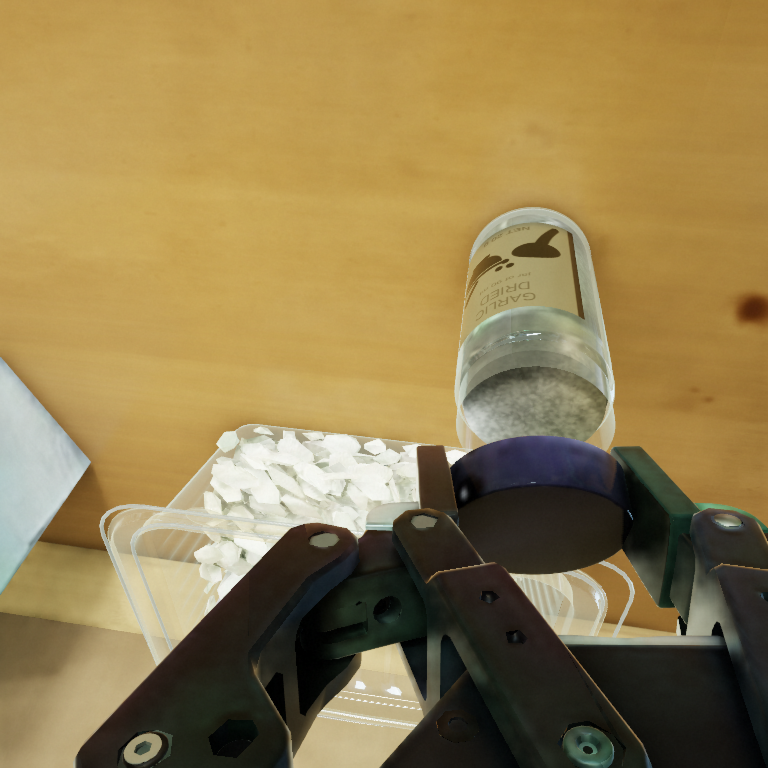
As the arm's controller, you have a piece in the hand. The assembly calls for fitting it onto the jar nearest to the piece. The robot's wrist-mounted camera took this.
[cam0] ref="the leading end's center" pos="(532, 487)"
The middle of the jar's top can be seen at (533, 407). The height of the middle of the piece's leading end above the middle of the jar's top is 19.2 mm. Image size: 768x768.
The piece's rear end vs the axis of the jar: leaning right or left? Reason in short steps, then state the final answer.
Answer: Leading end at (532, 487)
10 mm back along its center line: (535, 523)
If it were straight, that would be at (532, 518)
The difference has a component of 2.4 px right
At about 4.29 px/mm, that's 2.4 / 4.29 = 0.6 mm
Its rear end leans asin(0.6 / 10) = 3° that way, so its leading end points left
Final answer: right

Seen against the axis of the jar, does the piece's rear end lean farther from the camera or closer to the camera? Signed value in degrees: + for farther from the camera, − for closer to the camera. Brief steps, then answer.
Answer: If it were straight, the piece would be seen about 47° from end-on
It's seen about 58° from end-on
Its rear end leans 58 - 47 = 11° farther from the camera, so its leading end points closer to the camera
Final answer: 11

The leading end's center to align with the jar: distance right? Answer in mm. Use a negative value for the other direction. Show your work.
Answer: Leading end at (532, 487), jar at (533, 407)
Gap along the axis ≈ 19.2 mm
Pushed straight on, it lands at (530, 435)
Its miss has a component of 3.2 px left
Scale that way ≈ 3.83 px/mm
Offset = 3.2 / 3.83 = 0.8 mm
Final answer: 0.8

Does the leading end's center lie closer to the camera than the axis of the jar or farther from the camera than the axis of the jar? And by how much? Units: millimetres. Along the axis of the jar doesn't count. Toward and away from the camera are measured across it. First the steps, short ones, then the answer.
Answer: Leading end at (532, 487), jar at (533, 407)
Gap along the axis ≈ 19.2 mm
Pushed straight on, it lands at (530, 435)
Its miss has a component of 28.4 px farther from the camera
Scale that way ≈ 2.81 px/mm
Offset = 28.4 / 2.81 = 10.1 mm
Final answer: farther, 10.1 mm

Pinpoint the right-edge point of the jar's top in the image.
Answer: (606, 406)

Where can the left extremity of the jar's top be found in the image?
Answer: (462, 408)

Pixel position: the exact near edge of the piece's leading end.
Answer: (531, 434)

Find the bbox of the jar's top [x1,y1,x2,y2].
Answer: [462, 350, 606, 457]

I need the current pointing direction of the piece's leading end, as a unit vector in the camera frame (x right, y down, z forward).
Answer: [0.07, -0.76, 0.65]

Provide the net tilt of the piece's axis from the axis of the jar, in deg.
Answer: 12°
